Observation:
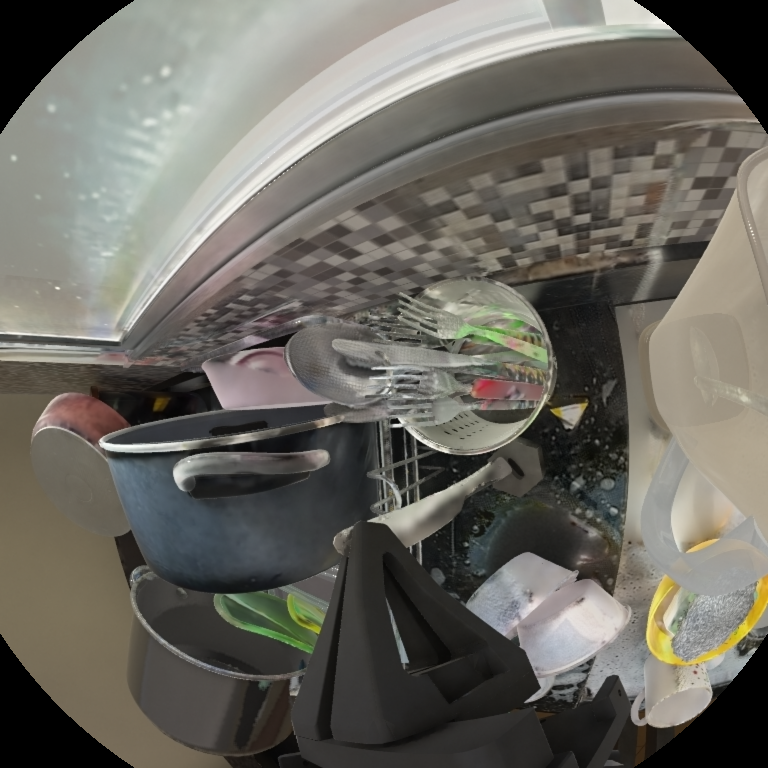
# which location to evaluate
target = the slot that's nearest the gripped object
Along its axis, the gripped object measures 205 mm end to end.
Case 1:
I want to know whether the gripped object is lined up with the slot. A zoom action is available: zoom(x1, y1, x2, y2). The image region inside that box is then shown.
zoom(460, 430, 560, 530)
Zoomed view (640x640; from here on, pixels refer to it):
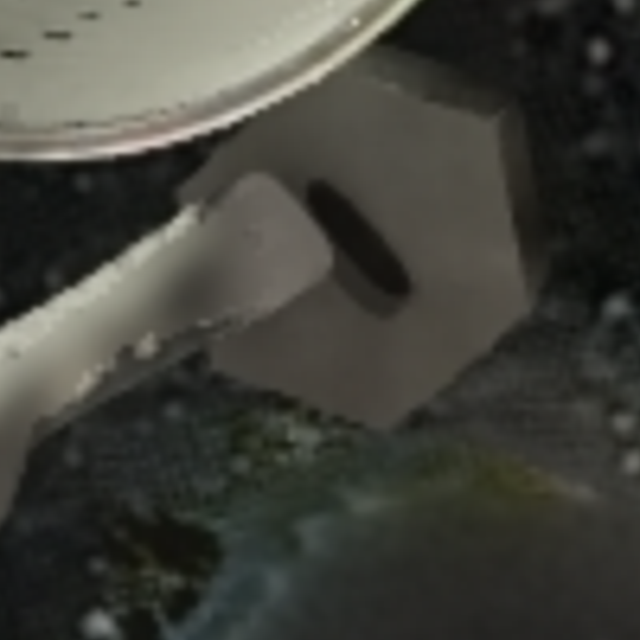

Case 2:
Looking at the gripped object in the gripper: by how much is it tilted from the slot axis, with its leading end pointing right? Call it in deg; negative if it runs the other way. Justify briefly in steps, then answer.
Leading end at [300, 215]
50 mm back along its center line: [191, 288]
If it were straight, that would be at [212, 307]
The difference has a component of 21.9 px left
At about 8.2 px/mm, that's 21.9 / 8.2 = 2.7 mm
Its back end leans asin(2.7 / 50) = 3° that way, so its leading end points right
Final answer: +3

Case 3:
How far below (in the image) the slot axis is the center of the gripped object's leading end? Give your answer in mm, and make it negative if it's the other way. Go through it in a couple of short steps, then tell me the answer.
Leading end at [300, 215], slot at [351, 250]
Gap along the axis ≈ 10.8 mm
Pushed straight in, it lands at [315, 199]
Its miss has a component of 48.4 px toward the top of the picture
Scale that way ≈ 6.75 px/mm
Offset = 48.4 / 6.75 = 7.2 mm
Final answer: -7.2

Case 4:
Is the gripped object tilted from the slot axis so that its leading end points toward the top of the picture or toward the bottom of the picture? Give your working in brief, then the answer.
Leading end at [300, 215]
50 mm back along its center line: [191, 288]
If it were straight, that would be at [212, 307]
The difference has a component of 16.7 px toward the top of the picture
At about 8.22 px/mm, that's 16.7 / 8.22 = 2.0 mm
Its back end leans asin(2.0 / 50) = 2° that way, so its leading end points toward the bottom of the picture
Final answer: down

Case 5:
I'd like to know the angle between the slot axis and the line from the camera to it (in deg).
17

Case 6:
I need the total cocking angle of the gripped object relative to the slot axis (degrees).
4
